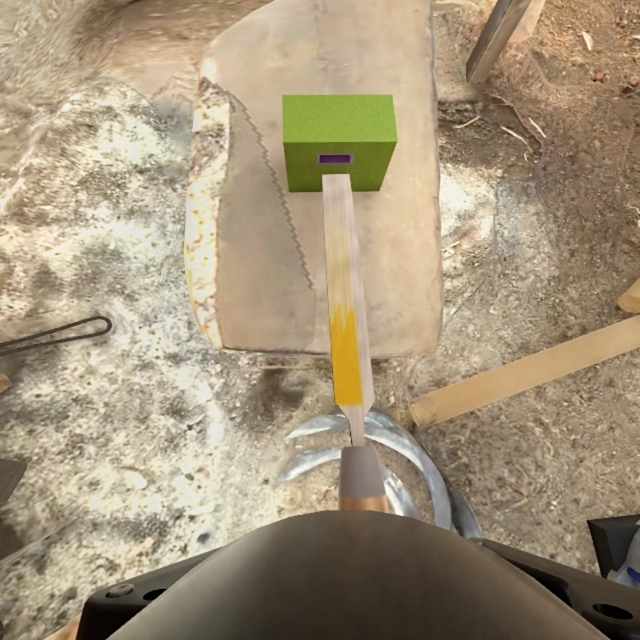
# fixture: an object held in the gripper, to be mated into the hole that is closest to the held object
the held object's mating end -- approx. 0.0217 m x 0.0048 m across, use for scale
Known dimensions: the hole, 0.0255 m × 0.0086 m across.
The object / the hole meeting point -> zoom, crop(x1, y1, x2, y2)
crop(250, 110, 440, 300)
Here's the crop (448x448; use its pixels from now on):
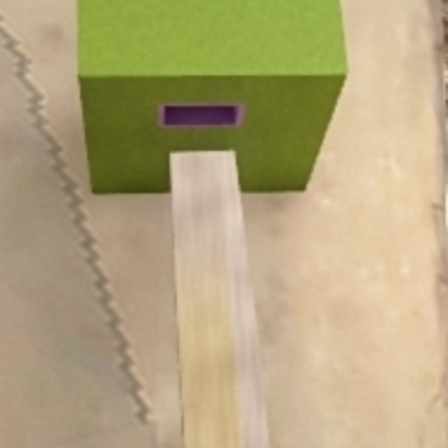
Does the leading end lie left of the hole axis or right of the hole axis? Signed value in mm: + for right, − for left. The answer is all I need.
-0.5
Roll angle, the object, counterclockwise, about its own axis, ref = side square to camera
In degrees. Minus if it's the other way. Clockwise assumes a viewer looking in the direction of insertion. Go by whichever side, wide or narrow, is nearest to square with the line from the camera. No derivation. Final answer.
-7
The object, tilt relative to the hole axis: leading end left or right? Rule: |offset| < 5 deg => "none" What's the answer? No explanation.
none
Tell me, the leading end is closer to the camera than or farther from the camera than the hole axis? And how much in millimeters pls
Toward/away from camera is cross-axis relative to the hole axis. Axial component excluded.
8.2 mm closer
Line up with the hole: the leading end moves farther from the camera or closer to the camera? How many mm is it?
8.2 mm farther
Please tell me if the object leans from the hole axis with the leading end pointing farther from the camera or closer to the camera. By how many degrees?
10 deg farther
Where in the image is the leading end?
(201, 157)
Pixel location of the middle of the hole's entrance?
(200, 115)
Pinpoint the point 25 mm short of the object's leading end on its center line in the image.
(206, 215)
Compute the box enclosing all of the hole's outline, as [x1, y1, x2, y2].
[163, 105, 239, 125]
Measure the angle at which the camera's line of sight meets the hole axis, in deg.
49
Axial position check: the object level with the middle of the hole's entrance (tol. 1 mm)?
no
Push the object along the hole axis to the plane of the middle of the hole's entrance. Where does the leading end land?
(198, 97)
